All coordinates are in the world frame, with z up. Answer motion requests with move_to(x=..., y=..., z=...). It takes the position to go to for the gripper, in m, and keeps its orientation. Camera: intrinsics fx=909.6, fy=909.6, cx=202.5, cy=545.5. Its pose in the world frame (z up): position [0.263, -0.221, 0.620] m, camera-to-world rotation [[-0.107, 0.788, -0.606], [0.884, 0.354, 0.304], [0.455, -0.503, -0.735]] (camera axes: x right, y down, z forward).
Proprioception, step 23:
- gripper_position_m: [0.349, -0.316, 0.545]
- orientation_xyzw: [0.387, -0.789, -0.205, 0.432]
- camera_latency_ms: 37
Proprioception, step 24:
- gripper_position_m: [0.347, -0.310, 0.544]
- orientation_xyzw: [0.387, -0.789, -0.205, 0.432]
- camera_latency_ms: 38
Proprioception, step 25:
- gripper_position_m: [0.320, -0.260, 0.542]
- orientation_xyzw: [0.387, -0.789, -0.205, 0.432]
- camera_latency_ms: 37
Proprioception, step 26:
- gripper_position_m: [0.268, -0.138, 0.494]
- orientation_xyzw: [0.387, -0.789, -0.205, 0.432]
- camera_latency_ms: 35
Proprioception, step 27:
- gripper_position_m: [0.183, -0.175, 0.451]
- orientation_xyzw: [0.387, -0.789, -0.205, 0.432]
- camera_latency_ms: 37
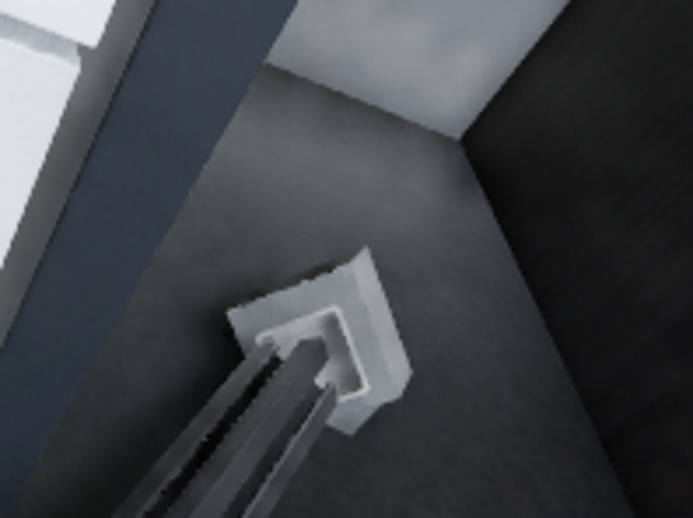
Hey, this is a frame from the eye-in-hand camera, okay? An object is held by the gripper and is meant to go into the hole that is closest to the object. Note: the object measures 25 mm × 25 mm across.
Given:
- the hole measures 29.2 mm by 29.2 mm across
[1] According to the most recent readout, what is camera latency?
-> 37 ms

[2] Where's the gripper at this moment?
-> [0.183, -0.175, 0.451]

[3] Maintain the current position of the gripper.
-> move_to(x=0.183, y=-0.175, z=0.451)

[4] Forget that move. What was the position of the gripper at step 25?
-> [0.320, -0.260, 0.542]
